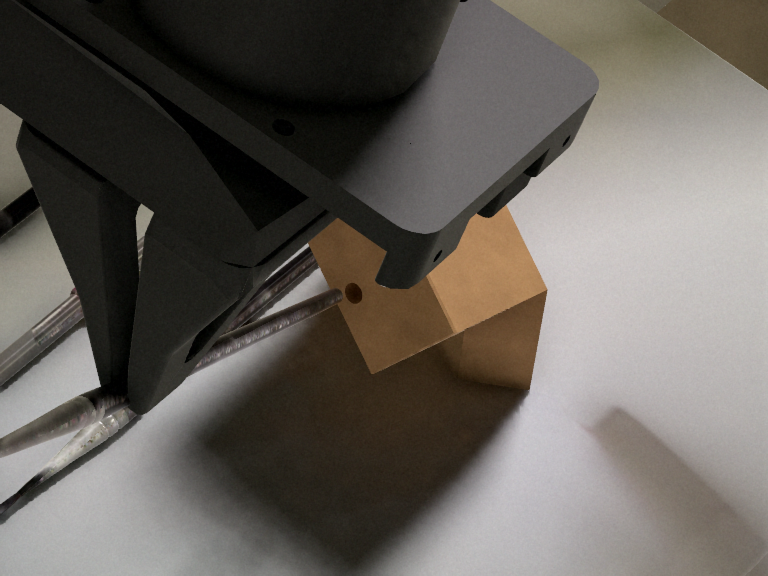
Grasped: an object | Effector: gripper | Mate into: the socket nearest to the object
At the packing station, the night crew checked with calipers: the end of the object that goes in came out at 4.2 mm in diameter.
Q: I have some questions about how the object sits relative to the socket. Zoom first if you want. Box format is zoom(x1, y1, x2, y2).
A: zoom(210, 220, 390, 400)
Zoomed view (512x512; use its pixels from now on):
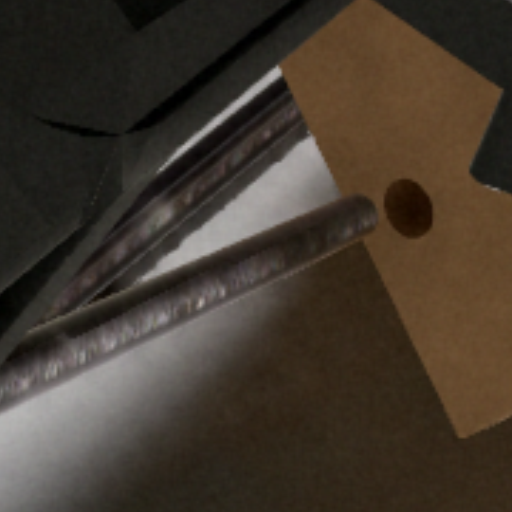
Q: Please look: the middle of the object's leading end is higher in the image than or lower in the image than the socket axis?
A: Higher
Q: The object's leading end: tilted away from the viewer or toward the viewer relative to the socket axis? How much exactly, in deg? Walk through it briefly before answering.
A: If it were straight, the object would be seen about 42° from end-on
It's seen about 25° from end-on
Its back end leans 42 - 25 = 17° toward the viewer, so its leading end points away from the viewer
Answer: 17° away
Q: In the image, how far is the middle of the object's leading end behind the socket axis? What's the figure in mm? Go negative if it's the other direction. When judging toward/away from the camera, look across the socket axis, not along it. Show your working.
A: Leading end at [365, 212], socket at [408, 208]
Gap along the axis ≈ 7.3 mm
Pushed straight in, it lands at [419, 189]
Its miss has a component of 17.5 px toward the viewer
Scale that way ≈ 9.04 px/mm
Offset = 17.5 / 9.04 = 1.9 mm
Answer: -1.9
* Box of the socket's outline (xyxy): [384, 178, 433, 238]
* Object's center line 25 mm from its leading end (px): [241, 268]
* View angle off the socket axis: 42°
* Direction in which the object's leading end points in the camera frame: [0.37, -0.17, 0.91]
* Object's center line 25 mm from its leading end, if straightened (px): [172, 296]
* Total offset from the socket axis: 2.2 mm
